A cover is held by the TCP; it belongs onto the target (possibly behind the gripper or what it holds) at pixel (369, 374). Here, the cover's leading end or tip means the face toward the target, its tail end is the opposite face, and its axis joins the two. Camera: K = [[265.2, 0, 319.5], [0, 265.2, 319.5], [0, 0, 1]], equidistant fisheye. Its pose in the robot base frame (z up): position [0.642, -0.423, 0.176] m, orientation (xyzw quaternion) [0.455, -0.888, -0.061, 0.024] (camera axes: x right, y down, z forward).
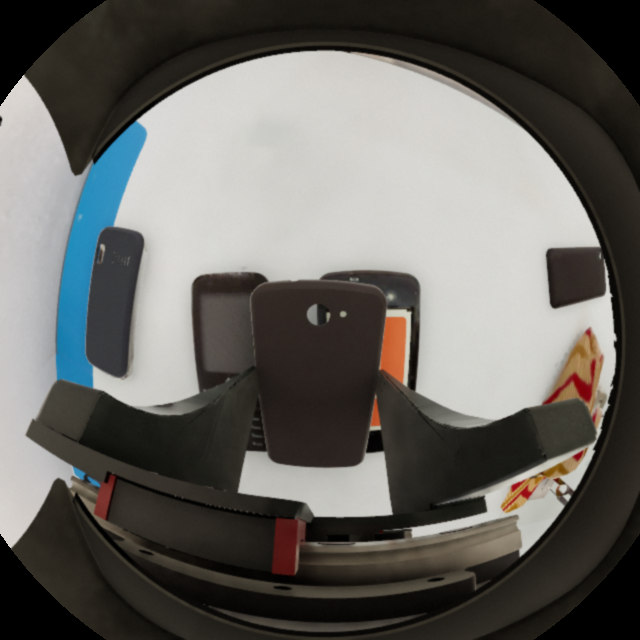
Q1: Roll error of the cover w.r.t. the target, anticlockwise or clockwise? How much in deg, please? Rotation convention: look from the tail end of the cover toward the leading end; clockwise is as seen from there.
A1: clockwise, 2 degrees

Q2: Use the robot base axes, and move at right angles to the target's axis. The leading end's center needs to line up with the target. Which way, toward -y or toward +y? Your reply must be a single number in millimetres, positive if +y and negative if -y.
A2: -30.1

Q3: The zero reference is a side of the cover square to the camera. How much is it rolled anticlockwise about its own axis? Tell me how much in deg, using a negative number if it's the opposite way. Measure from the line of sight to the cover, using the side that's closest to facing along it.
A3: 2

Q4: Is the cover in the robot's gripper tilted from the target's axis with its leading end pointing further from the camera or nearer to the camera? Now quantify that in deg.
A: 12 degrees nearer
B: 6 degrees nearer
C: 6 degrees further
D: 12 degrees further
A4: A

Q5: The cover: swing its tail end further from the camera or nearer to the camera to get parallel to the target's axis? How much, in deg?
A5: nearer, 12 degrees

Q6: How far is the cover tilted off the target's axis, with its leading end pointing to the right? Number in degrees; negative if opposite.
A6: 4

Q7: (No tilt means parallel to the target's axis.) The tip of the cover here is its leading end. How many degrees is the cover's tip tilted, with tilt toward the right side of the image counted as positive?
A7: 4°

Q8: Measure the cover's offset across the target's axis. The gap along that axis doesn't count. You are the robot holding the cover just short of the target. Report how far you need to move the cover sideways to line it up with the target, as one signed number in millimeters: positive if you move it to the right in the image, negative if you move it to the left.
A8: +34.0 mm

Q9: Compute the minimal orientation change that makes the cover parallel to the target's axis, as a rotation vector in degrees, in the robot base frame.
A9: [8, 10, 0]

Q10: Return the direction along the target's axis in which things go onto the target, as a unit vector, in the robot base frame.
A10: [0.00, 0.00, -1.00]
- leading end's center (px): (316, 391)
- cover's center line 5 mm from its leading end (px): (316, 396)
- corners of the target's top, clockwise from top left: (326, 308), (412, 307), (403, 428), (327, 432)
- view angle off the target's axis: 22 degrees
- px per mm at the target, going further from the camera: 1.4
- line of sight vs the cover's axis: 36 degrees
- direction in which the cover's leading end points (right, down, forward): [0.03, -0.35, 0.94]
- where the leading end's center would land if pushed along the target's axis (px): (317, 381)
